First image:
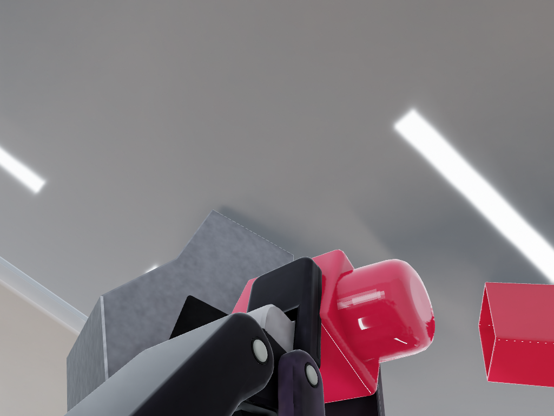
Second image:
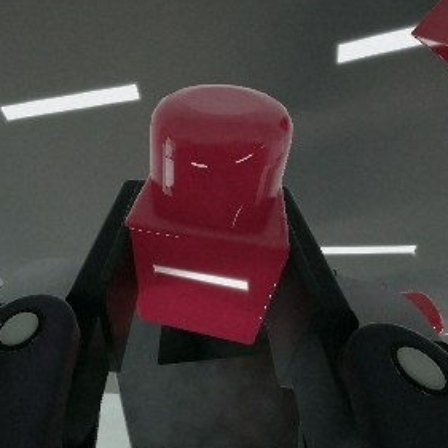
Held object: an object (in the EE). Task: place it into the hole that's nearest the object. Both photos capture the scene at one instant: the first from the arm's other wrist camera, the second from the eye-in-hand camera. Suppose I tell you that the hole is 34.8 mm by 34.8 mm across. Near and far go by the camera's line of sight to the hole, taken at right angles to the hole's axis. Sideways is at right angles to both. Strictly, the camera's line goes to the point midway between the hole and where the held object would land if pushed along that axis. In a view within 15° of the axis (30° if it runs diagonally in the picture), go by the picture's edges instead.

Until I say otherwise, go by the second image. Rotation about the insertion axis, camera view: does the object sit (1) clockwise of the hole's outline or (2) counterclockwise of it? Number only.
1
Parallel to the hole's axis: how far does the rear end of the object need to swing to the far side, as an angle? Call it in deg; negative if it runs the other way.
13
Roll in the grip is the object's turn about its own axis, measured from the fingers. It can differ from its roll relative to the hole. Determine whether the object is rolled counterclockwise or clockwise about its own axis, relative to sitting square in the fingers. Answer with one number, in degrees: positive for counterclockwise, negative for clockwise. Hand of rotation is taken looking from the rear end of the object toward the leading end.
-8
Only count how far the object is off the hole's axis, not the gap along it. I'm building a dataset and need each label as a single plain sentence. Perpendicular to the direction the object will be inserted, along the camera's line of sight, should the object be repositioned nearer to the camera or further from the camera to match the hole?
It should be repositioned further from the camera.
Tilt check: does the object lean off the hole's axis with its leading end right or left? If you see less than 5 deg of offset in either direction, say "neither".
Left
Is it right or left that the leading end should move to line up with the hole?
Left
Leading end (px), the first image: (259,343)
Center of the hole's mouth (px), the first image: (214,351)
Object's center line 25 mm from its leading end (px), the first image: (322,326)
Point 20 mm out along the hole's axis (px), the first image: (239,326)
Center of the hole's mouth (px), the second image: (203,308)
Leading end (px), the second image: (201,281)
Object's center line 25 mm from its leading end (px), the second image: (208,224)
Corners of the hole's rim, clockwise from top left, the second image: (166,277), (243,261), (258,354), (157,365)
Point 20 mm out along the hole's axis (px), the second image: (182,278)
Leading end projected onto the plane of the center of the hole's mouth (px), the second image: (224,316)
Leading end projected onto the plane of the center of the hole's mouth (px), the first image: (230,369)
